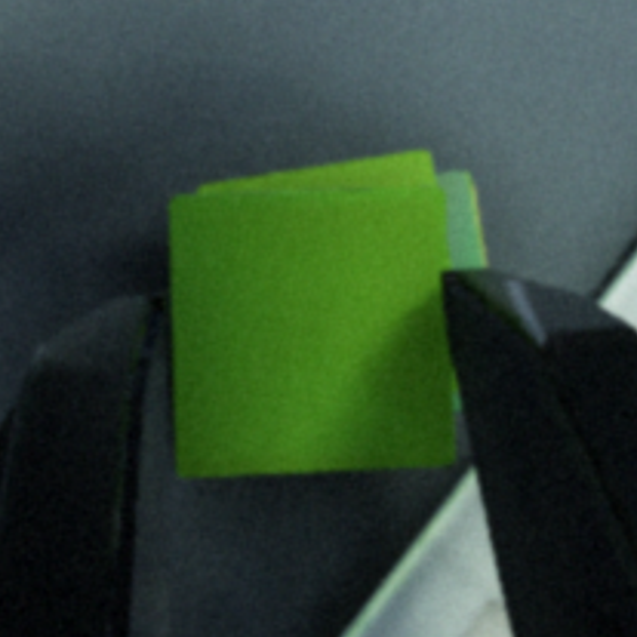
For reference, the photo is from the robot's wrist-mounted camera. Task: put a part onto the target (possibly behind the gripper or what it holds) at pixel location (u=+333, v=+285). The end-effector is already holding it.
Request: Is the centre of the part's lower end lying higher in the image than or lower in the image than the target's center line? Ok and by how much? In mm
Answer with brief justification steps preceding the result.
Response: Leading end at (309, 325), target at (333, 285)
Gap along the axis ≈ 13.1 mm
Pushed straight on, it lands at (305, 325)
Its miss has a component of 40.0 px toward the bottom of the picture
Scale that way ≈ 9.24 px/mm
Offset = 40.0 / 9.24 = 4.3 mm
Final answer: Lower, 4.3 mm

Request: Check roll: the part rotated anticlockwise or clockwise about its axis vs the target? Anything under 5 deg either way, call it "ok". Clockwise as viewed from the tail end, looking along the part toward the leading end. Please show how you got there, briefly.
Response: Across its leading end, its midline runs from (173, 331) to (444, 320)
Matched to the target, that would run from (175, 348) to (442, 303)
So it's rolled about 7° clockwise
Final answer: Clockwise
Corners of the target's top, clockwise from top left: (194, 184), (430, 146), (476, 389), (231, 430)
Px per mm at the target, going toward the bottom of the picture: 9.2
